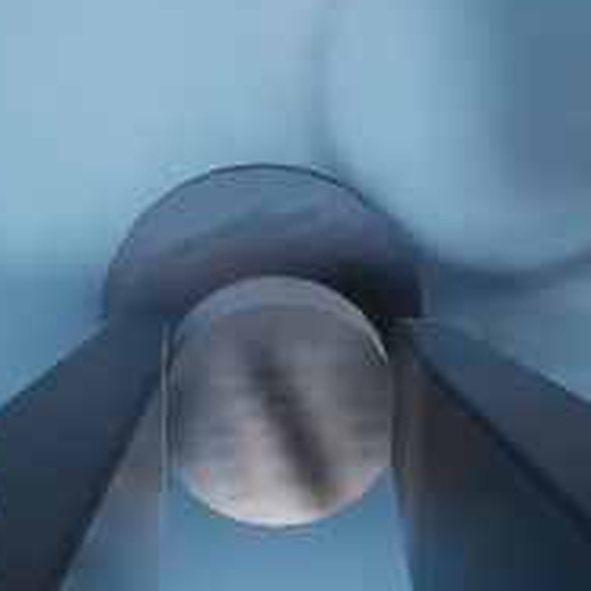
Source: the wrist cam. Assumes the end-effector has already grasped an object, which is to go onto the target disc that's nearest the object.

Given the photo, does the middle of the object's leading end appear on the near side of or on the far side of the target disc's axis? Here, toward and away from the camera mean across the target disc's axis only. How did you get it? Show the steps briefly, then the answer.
Leading end at (273, 385), target disc at (261, 322)
Gap along the axis ≈ 9.3 mm
Pushed straight on, it lands at (267, 339)
Its miss has a component of 18.0 px to the far side
Scale that way ≈ 9.93 px/mm
Offset = 18.0 / 9.93 = 1.8 mm
Answer: far side

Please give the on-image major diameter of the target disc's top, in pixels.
323

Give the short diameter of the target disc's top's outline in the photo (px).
296

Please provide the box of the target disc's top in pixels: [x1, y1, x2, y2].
[100, 169, 422, 465]

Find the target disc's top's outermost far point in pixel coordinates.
(282, 465)

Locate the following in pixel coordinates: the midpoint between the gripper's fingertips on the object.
(259, 377)

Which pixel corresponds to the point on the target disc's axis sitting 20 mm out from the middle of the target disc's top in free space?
(276, 427)

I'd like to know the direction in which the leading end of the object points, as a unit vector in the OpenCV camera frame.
[0.01, -0.26, 0.97]

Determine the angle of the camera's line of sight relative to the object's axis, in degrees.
26

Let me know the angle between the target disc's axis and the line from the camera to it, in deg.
24

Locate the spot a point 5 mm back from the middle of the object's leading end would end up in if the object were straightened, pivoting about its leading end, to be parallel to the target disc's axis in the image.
(278, 412)

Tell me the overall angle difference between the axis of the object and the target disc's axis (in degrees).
1
